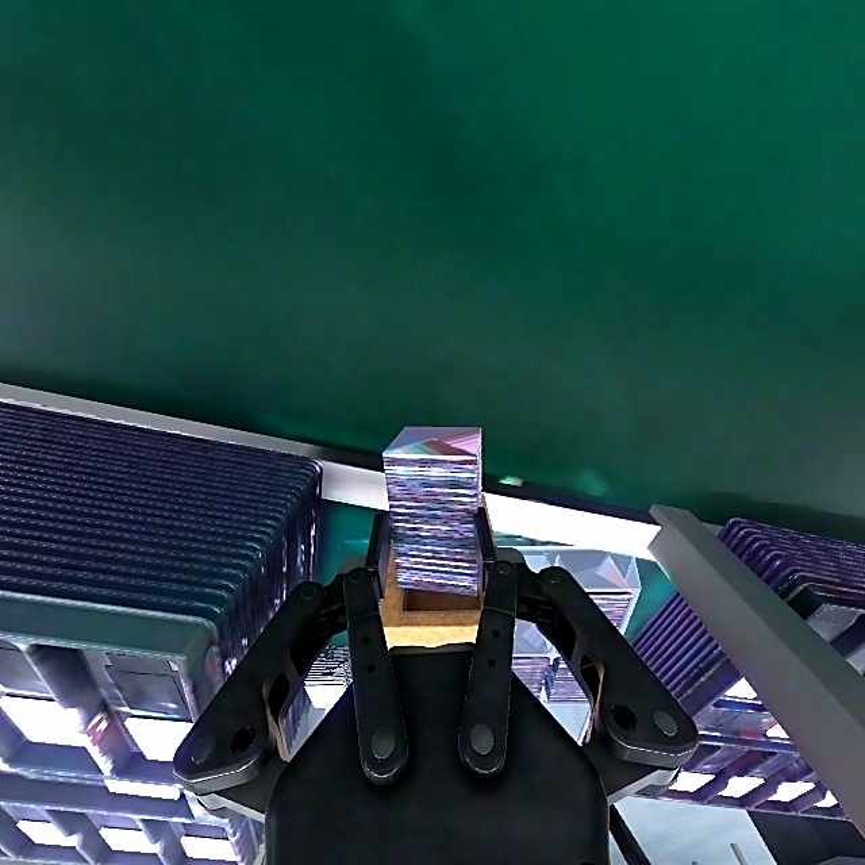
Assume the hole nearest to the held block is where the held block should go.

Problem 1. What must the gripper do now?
Tilt the held block's rear end 7° nearer to the camera, pivoting on its leading end. Roll it 11° anticlockwise, as seen from its rear end. Shift the held block 4.6 mm nearer to the camera. Then push it straight in.
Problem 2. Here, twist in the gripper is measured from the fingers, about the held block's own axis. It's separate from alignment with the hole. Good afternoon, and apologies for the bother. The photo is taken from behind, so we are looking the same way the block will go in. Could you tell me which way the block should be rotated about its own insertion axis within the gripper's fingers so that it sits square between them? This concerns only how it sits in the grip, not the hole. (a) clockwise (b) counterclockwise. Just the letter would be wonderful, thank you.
b
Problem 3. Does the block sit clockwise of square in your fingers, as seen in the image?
Yes
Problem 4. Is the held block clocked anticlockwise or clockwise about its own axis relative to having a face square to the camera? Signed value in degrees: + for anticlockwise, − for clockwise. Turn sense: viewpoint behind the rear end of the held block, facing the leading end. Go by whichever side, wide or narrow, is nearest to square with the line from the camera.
-12
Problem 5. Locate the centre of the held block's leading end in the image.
x=442, y=564
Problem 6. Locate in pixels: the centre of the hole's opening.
x=442, y=577
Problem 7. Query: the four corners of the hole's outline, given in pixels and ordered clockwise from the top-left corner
x=407, y=551, x=476, y=549, x=486, y=609, x=401, y=611
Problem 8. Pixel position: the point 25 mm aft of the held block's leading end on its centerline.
x=440, y=532
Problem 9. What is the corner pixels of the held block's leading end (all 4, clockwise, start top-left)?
x=414, y=539, x=481, y=545, x=477, y=596, x=397, y=586
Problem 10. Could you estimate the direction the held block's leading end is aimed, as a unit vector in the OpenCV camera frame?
[0.05, 0.94, 0.33]
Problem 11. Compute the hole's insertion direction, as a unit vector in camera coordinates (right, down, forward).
[0.03, 0.90, 0.44]
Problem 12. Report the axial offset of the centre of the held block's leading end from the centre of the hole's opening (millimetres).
7.0
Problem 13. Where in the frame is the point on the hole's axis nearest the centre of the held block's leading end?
x=442, y=570
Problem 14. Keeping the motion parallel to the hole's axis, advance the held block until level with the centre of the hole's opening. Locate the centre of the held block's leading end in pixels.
x=442, y=571
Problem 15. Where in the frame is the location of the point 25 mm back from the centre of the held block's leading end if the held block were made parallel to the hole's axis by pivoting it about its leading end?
x=441, y=536
